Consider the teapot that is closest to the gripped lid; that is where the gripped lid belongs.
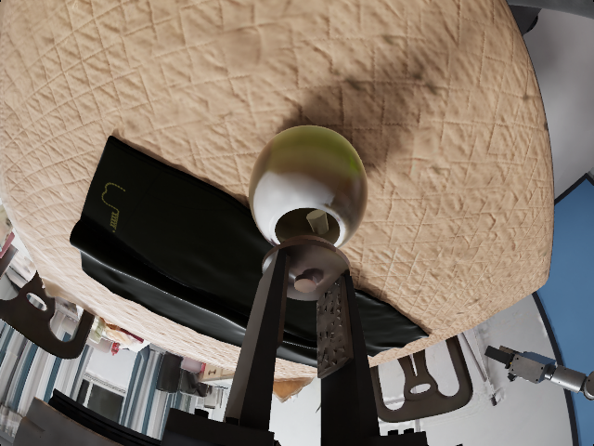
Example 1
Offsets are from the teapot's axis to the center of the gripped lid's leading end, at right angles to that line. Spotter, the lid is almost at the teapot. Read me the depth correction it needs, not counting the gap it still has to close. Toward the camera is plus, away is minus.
-2.7 mm
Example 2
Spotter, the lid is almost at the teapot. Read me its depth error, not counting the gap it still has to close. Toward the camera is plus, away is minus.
+2.7 mm
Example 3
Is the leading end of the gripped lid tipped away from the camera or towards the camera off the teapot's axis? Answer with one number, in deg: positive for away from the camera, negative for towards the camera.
4.9
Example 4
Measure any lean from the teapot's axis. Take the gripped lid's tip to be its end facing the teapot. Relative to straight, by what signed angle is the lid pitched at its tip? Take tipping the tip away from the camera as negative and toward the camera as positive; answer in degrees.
-4.9°
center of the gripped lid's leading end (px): (307, 259)
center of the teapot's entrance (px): (307, 232)
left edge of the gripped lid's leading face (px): (274, 258)
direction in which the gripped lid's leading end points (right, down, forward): [0.07, -0.62, 0.78]
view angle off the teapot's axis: 45.7°
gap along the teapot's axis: 22.8 mm
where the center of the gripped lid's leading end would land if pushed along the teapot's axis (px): (307, 229)
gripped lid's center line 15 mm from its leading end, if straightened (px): (306, 283)
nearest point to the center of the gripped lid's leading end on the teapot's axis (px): (306, 262)
